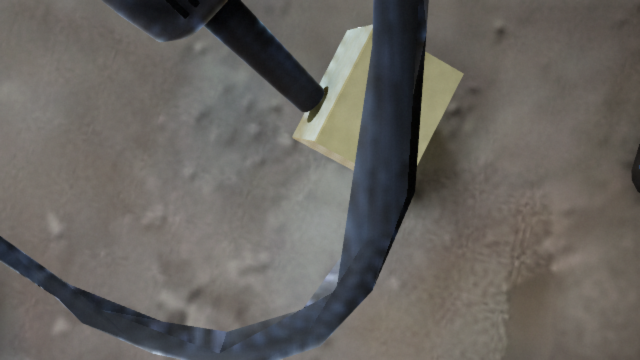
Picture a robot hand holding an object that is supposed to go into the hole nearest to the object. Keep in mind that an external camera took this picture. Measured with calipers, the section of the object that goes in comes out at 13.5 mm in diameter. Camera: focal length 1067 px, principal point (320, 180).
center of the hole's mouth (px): (317, 104)
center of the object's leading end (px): (313, 101)
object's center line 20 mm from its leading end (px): (276, 65)
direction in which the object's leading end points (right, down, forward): [0.66, 0.61, 0.44]
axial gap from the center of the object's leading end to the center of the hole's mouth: 2 mm
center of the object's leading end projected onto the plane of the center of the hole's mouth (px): (317, 103)
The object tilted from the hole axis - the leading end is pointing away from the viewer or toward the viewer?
away
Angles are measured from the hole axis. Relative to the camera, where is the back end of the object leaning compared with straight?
Toward the camera
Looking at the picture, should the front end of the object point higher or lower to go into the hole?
higher
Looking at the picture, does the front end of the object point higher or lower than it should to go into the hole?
lower
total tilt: 18°
